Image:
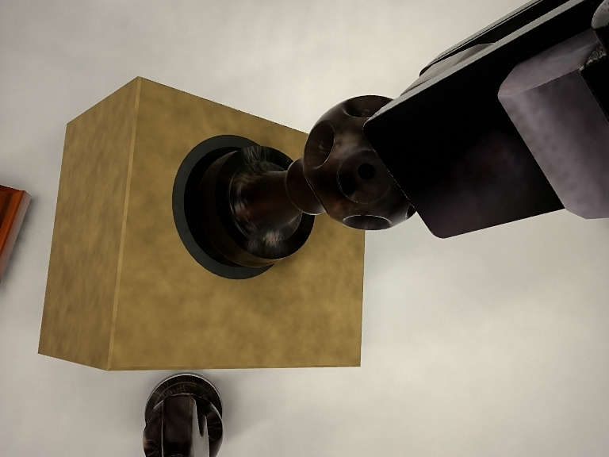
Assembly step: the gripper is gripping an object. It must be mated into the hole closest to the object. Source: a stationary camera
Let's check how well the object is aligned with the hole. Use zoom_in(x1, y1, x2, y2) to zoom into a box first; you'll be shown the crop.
zoom_in(110, 50, 450, 390)
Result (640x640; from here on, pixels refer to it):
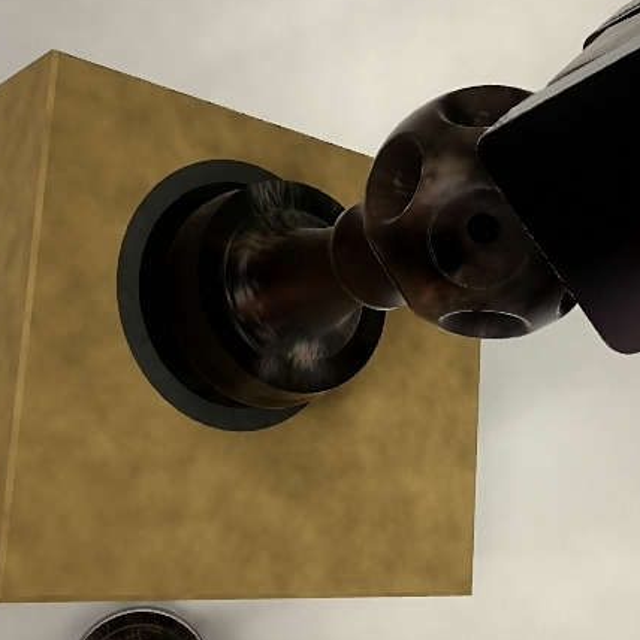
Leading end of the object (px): [263, 300]
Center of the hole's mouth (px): [240, 294]
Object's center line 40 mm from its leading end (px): [449, 218]
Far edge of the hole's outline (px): [326, 277]
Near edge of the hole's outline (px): [141, 314]
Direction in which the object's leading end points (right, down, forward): [-0.57, 0.19, 0.80]
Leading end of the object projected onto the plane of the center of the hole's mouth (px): [247, 303]
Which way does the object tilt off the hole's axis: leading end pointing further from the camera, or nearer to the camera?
Further
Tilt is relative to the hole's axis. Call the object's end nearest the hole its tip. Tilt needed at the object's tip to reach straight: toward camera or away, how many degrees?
Toward, 5°
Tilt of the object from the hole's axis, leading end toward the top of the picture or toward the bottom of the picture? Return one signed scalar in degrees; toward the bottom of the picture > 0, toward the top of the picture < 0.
7
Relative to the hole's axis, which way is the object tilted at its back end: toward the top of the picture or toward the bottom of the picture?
Up
